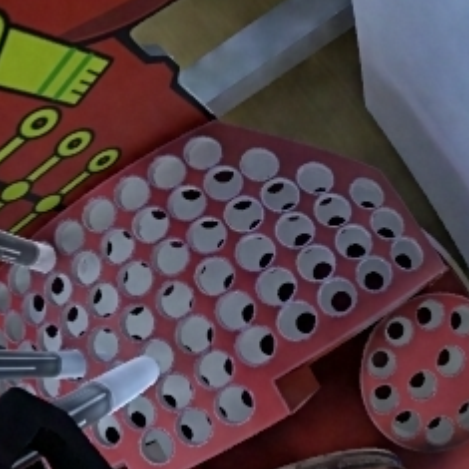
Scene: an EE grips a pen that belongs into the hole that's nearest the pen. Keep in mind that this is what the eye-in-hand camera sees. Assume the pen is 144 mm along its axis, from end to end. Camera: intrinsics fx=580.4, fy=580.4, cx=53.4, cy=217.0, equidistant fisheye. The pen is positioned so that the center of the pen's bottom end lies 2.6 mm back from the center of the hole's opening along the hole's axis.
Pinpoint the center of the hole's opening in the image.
(155, 357)
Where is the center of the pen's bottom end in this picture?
(155, 363)
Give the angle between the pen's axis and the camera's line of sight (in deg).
19.2°
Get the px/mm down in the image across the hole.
2.8
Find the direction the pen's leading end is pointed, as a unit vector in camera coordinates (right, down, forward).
[0.44, 0.06, 0.89]
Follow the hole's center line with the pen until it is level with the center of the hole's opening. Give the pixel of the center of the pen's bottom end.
(158, 363)
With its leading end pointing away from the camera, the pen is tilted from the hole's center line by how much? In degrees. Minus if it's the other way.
+3.1
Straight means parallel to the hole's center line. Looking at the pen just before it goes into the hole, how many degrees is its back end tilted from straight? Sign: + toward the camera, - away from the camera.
+3.1°
